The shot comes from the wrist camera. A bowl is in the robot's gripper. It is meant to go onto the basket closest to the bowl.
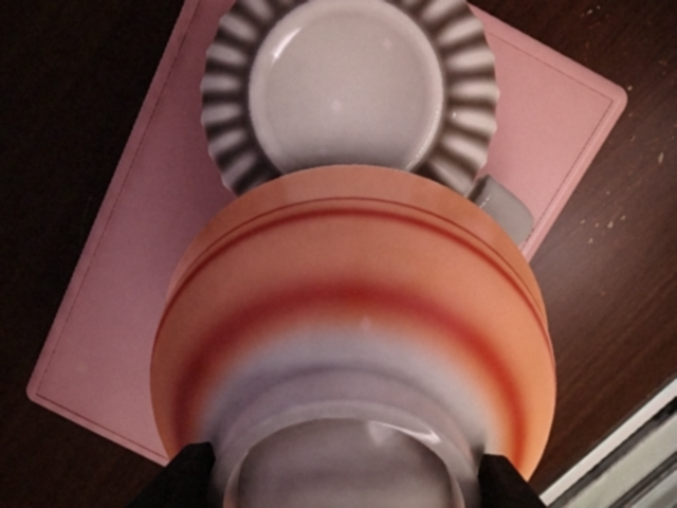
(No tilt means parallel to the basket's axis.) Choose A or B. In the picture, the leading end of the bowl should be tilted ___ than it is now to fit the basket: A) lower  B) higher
A
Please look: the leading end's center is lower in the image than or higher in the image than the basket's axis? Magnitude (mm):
lower, 12 mm
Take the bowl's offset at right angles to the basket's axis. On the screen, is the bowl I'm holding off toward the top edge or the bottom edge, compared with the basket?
bottom
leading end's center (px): (351, 354)
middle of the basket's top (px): (297, 261)
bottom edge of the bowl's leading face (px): (350, 502)
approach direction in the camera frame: [0.05, -0.18, 0.98]
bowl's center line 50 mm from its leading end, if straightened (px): (343, 453)
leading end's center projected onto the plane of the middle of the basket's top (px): (355, 287)
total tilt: 7.9 degrees
